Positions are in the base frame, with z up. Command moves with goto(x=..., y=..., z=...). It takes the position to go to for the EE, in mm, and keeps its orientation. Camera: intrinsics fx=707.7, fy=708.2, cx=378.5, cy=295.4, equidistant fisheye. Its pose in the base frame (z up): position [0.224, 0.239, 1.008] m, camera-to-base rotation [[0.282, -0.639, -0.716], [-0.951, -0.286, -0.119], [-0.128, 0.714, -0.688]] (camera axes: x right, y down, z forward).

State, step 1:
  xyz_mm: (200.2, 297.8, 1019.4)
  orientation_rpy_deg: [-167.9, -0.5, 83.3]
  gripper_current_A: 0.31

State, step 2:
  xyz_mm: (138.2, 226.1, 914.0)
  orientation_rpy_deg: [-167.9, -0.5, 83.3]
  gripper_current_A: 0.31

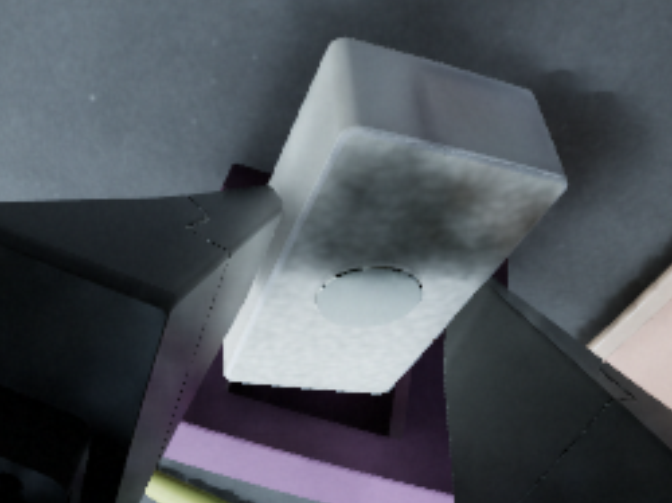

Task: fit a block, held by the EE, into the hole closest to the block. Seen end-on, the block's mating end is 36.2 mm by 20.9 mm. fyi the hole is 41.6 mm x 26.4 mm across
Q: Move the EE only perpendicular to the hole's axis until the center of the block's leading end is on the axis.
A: goto(x=138.2, y=219.5, z=909.6)
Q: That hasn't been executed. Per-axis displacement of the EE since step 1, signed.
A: (-62.0, -71.7, -105.4)
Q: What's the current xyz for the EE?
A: (138.2, 226.1, 914.0)
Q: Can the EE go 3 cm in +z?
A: goto(x=138.2, y=226.1, z=944.0)
